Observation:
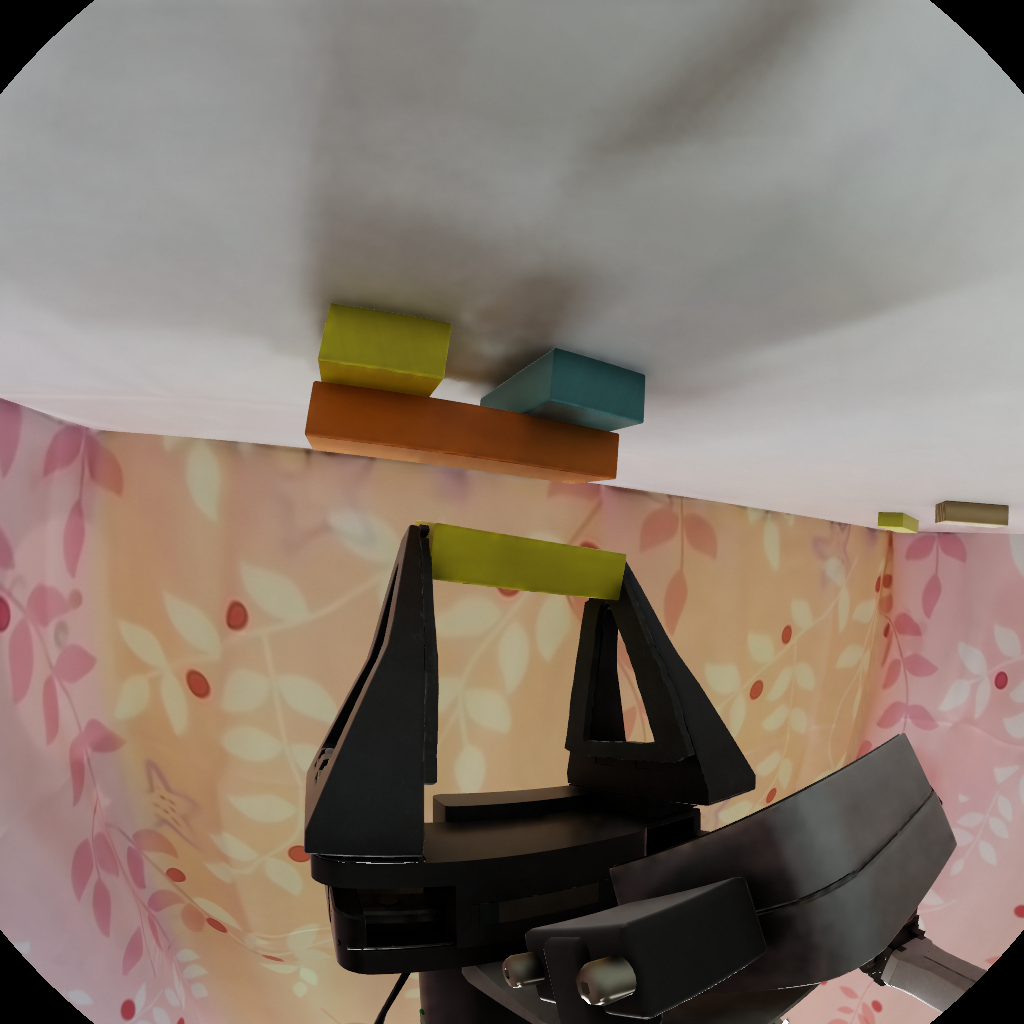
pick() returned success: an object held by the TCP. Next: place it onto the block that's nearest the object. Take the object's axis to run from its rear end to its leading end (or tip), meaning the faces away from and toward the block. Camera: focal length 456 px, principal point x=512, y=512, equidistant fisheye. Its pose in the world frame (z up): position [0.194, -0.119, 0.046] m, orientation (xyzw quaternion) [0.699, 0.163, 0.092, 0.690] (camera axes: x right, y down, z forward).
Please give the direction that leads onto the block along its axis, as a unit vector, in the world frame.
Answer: [0.00, 0.00, -1.00]
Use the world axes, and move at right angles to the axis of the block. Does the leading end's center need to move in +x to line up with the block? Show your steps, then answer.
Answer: Move right ≈ -19.5 mm, along [0.95, 0.31, 0.00]
Move away from the camera ≈ -4.5 mm, along [0.31, -0.95, 0.00]
x: -19.5 × 0.95 + -4.5 × 0.31 = -19.9 mm
Answer: no
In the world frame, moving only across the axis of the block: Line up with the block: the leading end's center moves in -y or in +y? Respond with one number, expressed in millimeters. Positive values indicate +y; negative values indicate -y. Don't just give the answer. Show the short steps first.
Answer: Move right ≈ -19.5 mm, along [0.95, 0.31, 0.00]
Move away from the camera ≈ -4.5 mm, along [0.31, -0.95, 0.00]
y: -19.5 × 0.31 + -4.5 × -0.95 = -1.8 mm
Answer: -1.8
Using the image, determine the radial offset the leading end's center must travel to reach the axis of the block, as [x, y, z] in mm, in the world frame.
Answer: [-19.9, -1.7, 0.0]
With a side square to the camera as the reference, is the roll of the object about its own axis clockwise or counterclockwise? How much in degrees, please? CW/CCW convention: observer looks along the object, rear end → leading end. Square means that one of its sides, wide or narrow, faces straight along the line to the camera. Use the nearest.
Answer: 23° clockwise
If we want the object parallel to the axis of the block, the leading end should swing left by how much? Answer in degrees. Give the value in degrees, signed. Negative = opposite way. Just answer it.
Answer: +4
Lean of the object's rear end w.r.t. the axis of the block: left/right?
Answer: left
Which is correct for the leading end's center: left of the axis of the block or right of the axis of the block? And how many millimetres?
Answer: 19.5 mm right
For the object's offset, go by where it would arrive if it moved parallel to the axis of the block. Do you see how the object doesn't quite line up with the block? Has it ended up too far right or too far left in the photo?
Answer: It's ended up too far right.
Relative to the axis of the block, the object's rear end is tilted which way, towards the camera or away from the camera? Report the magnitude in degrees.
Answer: 1° towards
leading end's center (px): x=520, y=537
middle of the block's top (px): x=461, y=462
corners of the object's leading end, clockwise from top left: x=415, y=519, x=435, y=522, x=627, y=554, x=578, y=547
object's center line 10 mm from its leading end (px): x=514, y=569
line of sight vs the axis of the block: 83°
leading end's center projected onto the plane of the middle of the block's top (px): x=526, y=471
